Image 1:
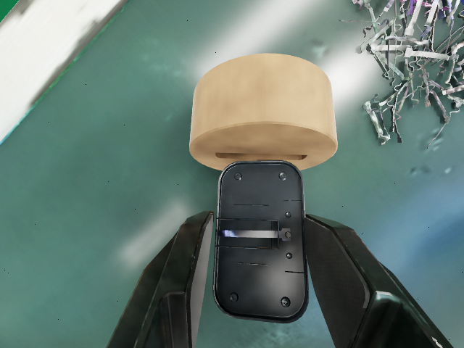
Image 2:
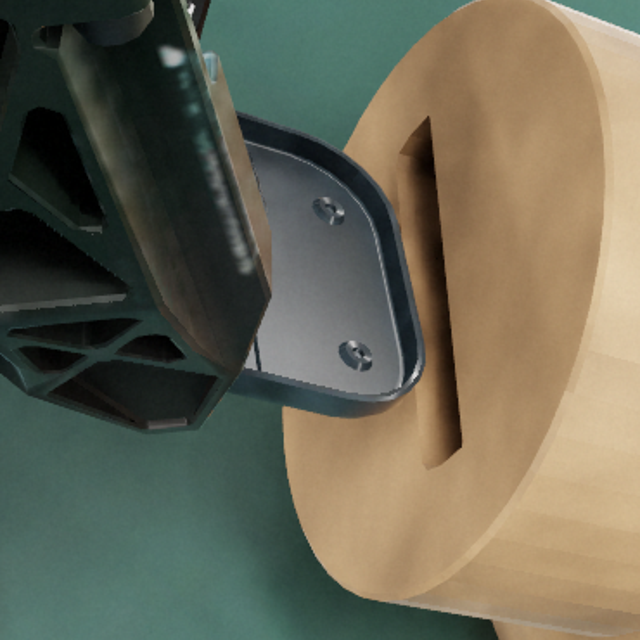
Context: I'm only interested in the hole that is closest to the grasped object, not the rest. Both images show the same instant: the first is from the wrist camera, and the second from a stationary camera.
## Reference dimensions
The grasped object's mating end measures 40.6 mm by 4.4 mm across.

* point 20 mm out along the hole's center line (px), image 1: (260, 196)
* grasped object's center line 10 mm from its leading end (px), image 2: (322, 270)
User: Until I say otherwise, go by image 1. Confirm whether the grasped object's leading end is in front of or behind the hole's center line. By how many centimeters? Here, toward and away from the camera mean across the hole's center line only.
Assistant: 0.16 cm behind
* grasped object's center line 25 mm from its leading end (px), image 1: (259, 212)
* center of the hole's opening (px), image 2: (426, 290)
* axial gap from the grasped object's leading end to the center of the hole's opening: 0.21 cm
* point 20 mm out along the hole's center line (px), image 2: (264, 246)
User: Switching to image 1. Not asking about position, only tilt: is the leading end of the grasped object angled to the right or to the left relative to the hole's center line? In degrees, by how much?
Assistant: 1° right
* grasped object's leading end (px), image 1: (259, 161)
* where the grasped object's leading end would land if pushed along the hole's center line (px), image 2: (419, 297)
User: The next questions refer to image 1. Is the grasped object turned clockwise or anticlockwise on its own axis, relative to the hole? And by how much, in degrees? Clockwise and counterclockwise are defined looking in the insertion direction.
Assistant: 10° anticlockwise
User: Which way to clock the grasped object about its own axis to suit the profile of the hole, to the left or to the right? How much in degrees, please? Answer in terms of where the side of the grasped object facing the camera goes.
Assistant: 10° right
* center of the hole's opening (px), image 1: (260, 156)
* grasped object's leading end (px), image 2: (402, 293)
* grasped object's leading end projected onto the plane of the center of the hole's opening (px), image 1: (259, 157)
